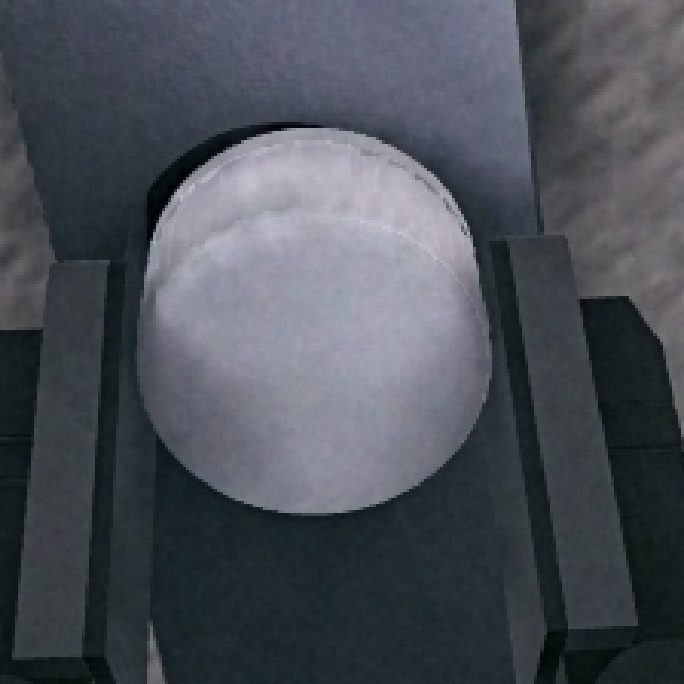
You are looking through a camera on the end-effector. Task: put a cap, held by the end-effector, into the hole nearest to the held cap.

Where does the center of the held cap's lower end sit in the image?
[311, 279]

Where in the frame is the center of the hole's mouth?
[290, 277]

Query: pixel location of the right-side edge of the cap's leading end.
[472, 302]

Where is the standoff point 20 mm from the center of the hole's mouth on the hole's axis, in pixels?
[269, 384]

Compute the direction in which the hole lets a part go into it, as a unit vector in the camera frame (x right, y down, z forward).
[0.08, -0.46, 0.89]

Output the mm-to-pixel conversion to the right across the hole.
10.1

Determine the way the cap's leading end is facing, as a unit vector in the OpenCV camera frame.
[-0.01, -0.45, 0.89]

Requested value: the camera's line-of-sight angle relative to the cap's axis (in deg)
28

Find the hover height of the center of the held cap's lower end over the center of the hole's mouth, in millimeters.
1.7

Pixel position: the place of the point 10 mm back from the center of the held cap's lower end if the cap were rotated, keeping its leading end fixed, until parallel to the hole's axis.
[302, 330]

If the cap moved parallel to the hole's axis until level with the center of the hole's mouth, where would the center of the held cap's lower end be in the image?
[312, 271]

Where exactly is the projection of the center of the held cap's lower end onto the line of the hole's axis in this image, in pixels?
[288, 285]

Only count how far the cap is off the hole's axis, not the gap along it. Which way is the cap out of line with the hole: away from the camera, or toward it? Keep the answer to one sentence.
It is out of line toward the camera.

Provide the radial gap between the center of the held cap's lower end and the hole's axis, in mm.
2.3
